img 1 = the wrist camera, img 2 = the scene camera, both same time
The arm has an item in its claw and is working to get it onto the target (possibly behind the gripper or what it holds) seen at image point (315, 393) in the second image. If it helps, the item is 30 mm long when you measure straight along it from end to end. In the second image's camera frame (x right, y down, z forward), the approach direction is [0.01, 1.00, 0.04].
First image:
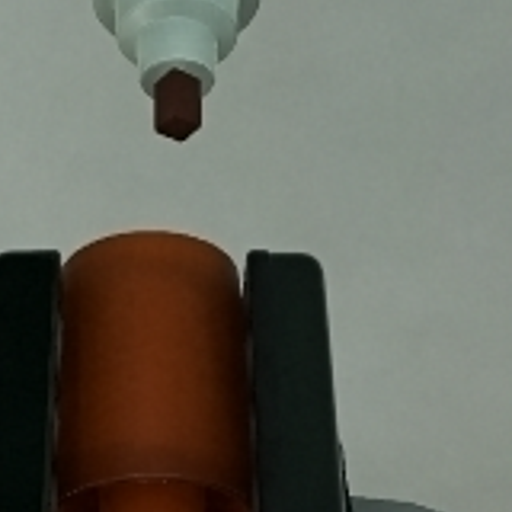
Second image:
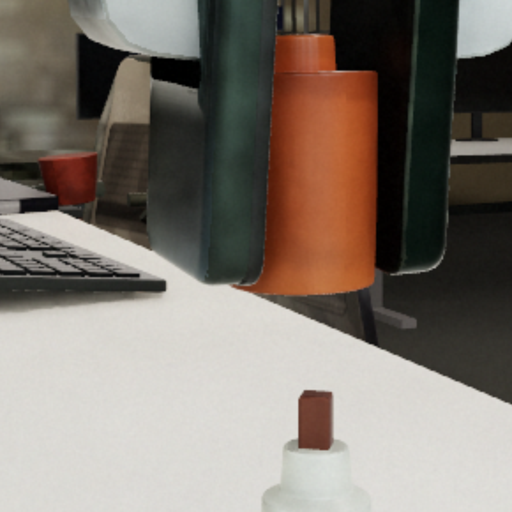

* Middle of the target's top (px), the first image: (178, 130)
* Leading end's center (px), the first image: (148, 277)
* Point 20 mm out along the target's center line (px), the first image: (180, 304)
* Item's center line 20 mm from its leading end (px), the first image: (151, 461)
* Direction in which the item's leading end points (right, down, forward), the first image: [0.02, -0.84, 0.55]
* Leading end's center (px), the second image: (300, 283)
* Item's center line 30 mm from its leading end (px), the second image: (295, 37)
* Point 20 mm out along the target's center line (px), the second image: (315, 219)
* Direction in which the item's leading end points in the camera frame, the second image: [0.02, 1.00, 0.05]
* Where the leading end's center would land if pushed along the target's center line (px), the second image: (300, 372)
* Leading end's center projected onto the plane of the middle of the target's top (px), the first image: (148, 187)

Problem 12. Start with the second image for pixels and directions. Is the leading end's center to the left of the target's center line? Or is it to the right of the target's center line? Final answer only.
Left

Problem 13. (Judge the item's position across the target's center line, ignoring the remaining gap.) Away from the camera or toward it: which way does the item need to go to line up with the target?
toward

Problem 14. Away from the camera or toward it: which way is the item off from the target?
away
